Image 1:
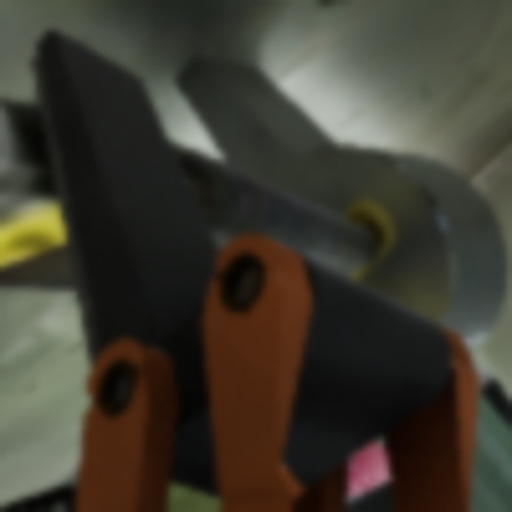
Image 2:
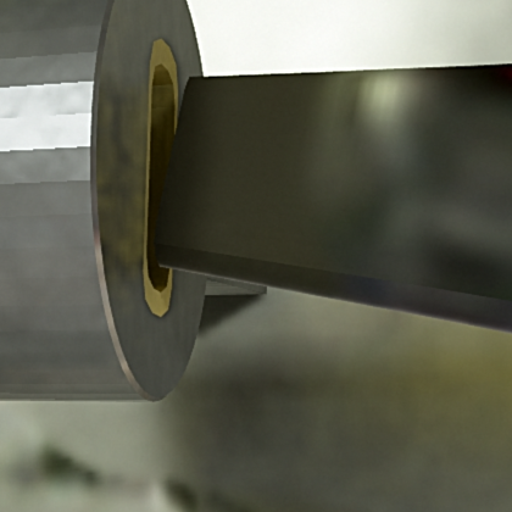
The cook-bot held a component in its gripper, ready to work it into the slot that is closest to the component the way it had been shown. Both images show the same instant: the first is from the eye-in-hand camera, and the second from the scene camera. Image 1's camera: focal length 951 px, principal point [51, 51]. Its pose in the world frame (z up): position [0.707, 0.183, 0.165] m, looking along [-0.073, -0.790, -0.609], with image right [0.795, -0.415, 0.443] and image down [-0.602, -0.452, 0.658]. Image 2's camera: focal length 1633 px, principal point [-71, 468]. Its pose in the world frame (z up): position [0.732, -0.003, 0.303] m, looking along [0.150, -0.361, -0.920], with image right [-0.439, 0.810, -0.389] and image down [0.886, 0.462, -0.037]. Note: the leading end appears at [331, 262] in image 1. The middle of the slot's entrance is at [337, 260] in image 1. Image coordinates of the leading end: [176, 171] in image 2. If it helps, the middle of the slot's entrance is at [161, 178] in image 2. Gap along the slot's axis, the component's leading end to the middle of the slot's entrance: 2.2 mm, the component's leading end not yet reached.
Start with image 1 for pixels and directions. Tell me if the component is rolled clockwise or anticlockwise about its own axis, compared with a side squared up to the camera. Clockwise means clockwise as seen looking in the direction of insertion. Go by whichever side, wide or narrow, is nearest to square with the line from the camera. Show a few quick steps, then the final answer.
Across its leading end, its midline runs from [323, 244] to [338, 280]
Square to the camera, that would run from [333, 242] to [328, 281]
So it's rolled about 34° anticlockwise
So: Anticlockwise

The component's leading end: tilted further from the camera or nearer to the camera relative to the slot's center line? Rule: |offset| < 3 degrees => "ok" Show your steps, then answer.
Leading end at [331, 262]
50 mm back along its center line: [230, 242]
If it were straight, that would be at [220, 264]
The difference has a component of 10.8 px nearer to the camera
At about 3.49 px/mm, that's 10.8 / 3.49 = 3.1 mm
Its rear end leans asin(3.1 / 50) = 4° that way, so its leading end points further from the camera
So: Further

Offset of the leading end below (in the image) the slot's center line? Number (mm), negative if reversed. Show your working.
Leading end at [331, 262], slot at [337, 260]
Gap along the axis ≈ 2.2 mm
Pushed straight in, it lands at [335, 262]
Its miss has a component of 1.8 px toward the bottom of the picture
Scale that way ≈ 3.78 px/mm
Offset = 1.8 / 3.78 = 0.5 mm
So: 0.5

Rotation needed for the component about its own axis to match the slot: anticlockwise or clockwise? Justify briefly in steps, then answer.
Across its leading end, its midline runs from [323, 244] to [338, 280]
Matched to the slot, that would run from [319, 247] to [343, 277]
So it's rolled about 16° clockwise
So: Anticlockwise

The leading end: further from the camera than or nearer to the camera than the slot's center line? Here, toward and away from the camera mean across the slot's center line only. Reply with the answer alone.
Further

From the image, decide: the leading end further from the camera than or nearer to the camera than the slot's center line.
Further
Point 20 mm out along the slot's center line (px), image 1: [297, 260]
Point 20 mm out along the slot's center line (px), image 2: [304, 172]
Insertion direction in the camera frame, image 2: [-0.92, -0.02, 0.39]
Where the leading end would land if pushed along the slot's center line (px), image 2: [161, 172]
